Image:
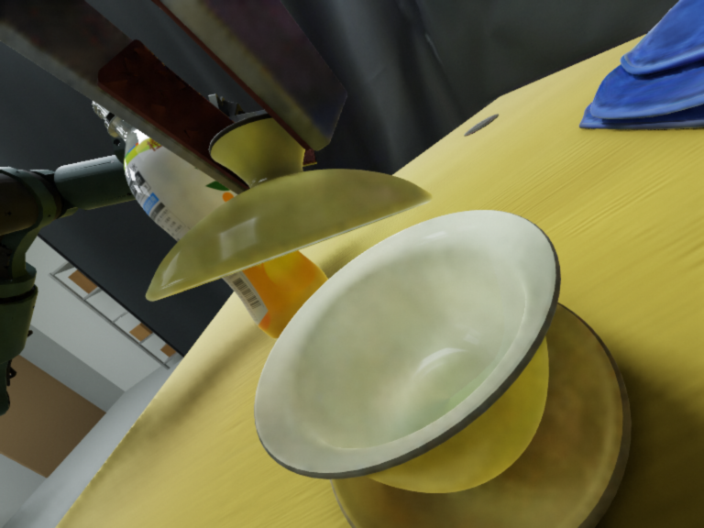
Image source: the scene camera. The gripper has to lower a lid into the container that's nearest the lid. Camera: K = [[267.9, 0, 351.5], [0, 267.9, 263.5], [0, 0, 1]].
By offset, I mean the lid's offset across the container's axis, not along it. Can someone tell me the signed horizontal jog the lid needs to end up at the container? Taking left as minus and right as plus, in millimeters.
+7.3 mm

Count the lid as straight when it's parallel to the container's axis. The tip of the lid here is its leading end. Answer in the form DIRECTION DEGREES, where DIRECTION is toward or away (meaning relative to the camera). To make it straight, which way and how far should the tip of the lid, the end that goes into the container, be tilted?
away 11

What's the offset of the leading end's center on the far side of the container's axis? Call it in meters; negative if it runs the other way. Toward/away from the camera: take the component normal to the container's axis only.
0.0047

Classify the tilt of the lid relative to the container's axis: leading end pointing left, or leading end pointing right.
left

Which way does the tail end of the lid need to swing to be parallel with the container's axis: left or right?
left

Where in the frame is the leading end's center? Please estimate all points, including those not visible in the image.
(302, 247)

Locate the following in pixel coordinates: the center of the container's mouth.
(376, 300)

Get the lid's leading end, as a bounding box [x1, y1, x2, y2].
[148, 200, 433, 302]

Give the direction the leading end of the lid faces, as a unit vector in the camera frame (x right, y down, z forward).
[0.34, 0.93, 0.11]

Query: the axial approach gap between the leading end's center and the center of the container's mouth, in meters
0.0252 m

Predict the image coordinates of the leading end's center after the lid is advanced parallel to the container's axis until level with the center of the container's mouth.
(353, 309)

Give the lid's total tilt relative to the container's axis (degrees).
21°
